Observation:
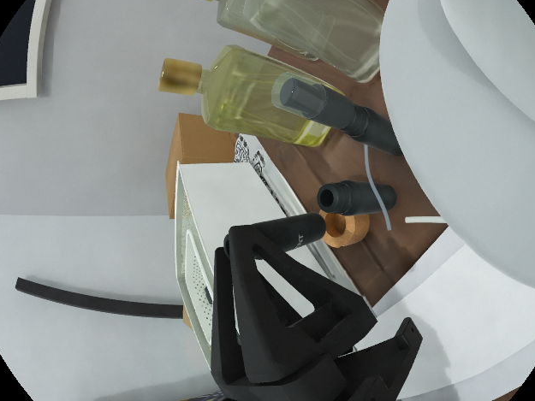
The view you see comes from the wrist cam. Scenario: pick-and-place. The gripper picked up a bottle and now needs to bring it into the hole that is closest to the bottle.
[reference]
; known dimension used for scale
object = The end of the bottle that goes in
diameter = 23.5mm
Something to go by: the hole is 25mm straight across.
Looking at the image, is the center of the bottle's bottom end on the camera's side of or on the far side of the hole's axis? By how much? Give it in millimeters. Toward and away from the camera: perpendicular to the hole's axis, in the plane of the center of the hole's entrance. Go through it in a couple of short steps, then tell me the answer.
Leading end at [315, 226], hole at [334, 223]
Gap along the axis ≈ 23.4 mm
Pushed straight in, it lands at [333, 223]
Its miss has a component of 1.6 px away from the camera
Scale that way ≈ 0.86 px/mm
Offset = 1.6 / 0.86 = 1.9 mm
Final answer: Far side, 1.9 mm
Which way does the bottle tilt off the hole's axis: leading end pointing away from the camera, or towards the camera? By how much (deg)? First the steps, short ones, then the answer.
Leading end at [315, 226]
50 mm back along its center line: [270, 238]
If it were straight, that would be at [264, 231]
The difference has a component of 4.8 px towards the camera
At about 0.82 px/mm, that's 4.8 / 0.82 = 5.9 mm
Its rear end leans asin(5.9 / 50) = 7° that way, so its leading end points away from the camera
Final answer: Away, 7 degrees
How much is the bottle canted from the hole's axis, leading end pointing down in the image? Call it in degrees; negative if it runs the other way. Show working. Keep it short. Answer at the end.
Leading end at [315, 226]
50 mm back along its center line: [270, 238]
If it were straight, that would be at [264, 231]
The difference has a component of 7.0 px down in the image
At about 1.49 px/mm, that's 7.0 / 1.49 = 4.7 mm
Its rear end leans asin(4.7 / 50) = 5° that way, so its leading end points up in the image
Final answer: -5
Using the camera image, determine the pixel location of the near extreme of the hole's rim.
[346, 222]
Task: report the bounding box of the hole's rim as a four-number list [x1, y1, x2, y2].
[324, 209, 346, 237]
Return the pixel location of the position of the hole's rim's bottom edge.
[336, 237]
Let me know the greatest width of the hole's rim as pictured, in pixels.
28 px
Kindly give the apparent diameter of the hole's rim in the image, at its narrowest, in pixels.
22 px
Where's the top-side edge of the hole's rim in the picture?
[333, 209]
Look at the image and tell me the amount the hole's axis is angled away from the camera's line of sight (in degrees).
39 degrees
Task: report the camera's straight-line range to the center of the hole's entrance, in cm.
19.6 cm
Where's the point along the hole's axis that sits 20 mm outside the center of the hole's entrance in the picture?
[319, 225]
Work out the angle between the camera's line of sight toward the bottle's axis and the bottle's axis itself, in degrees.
37 degrees
